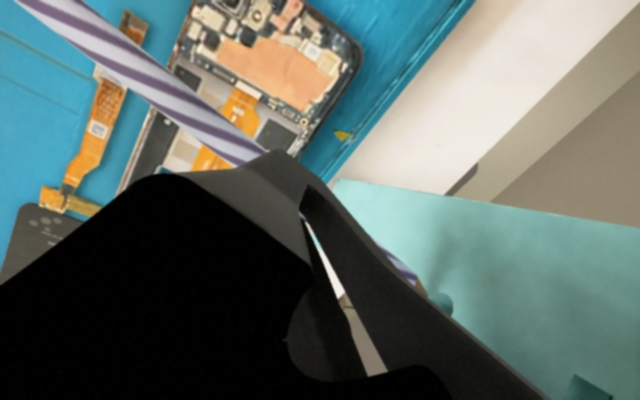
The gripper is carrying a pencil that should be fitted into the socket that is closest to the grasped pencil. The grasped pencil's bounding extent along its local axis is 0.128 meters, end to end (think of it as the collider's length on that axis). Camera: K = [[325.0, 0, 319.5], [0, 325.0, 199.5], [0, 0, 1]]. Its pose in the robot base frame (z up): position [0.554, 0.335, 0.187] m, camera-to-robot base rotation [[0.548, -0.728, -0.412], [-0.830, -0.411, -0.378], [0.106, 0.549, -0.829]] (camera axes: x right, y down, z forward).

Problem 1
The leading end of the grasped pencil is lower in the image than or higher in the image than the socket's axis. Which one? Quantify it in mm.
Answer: higher, 1.3 mm
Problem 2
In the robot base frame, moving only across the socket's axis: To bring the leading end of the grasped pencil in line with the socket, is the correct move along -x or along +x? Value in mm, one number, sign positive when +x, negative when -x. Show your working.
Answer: Move toward the bottom of the picture ≈ 1.3 mm, along [-0.81, 0.00, 0.59]
Move to the far side ≈ -4.3 mm, along [-0.59, 0.00, -0.81]
x: 1.3 × -0.81 + -4.3 × -0.59 = 1.5 mm
=> 1.5
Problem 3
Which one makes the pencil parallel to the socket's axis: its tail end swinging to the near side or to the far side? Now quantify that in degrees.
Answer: far side, 2°
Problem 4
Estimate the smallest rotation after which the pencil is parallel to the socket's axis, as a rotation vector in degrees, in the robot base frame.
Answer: [5, 0, 11]
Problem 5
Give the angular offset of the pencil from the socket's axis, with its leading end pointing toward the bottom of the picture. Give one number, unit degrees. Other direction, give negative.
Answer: 12
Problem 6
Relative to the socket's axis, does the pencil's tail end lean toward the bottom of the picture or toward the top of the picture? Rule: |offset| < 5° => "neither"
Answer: up
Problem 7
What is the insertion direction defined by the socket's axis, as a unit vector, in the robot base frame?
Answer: [0.00, -1.00, 0.00]
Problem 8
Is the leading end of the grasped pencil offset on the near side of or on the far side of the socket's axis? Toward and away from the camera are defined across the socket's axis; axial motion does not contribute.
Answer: far side
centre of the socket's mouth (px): (440, 308)
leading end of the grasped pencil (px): (423, 296)
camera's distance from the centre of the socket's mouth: 10.4 cm
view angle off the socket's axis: 43°
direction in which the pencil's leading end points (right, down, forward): [0.72, 0.59, 0.37]
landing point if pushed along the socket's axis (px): (430, 299)
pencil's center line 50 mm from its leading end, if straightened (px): (275, 234)
